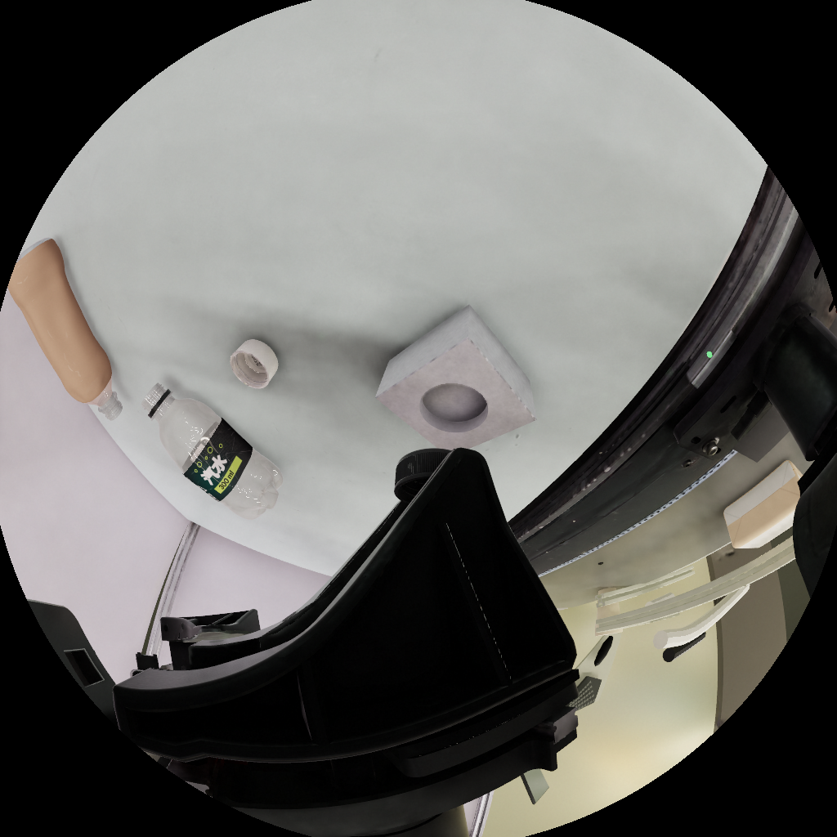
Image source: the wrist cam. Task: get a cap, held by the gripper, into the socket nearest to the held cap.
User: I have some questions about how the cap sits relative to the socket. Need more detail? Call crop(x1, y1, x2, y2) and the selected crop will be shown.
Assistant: crop(330, 330, 510, 510)
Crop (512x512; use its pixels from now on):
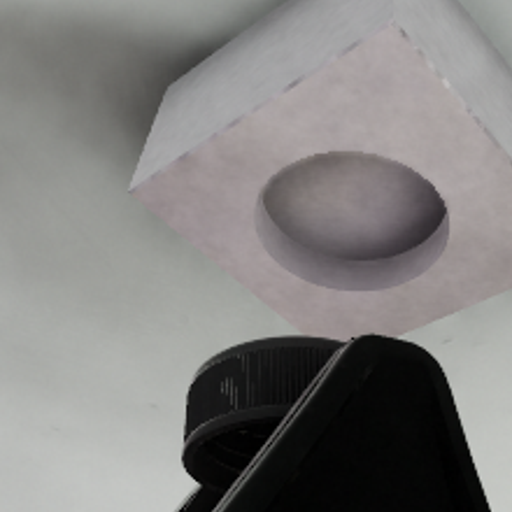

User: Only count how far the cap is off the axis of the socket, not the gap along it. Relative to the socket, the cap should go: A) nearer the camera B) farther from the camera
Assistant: A

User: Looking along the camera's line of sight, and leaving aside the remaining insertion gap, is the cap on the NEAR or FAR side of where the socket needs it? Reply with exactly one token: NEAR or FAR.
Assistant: FAR

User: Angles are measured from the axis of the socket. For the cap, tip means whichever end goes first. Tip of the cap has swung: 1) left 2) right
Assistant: 1

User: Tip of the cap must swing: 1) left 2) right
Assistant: 2

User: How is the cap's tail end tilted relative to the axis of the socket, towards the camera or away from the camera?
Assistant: Away

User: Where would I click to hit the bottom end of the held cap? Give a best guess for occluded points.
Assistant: (292, 384)

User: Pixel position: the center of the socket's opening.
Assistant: (351, 227)

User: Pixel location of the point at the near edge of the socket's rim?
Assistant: (361, 152)

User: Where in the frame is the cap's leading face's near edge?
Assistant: (298, 330)

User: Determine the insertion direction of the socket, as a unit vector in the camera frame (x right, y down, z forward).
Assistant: [0.15, -0.73, 0.67]

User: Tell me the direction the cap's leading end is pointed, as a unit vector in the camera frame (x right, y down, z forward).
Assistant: [0.01, -0.79, 0.61]

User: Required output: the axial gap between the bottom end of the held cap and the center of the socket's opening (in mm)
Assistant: 30.7

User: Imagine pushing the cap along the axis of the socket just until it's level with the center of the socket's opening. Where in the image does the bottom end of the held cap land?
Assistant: (315, 230)
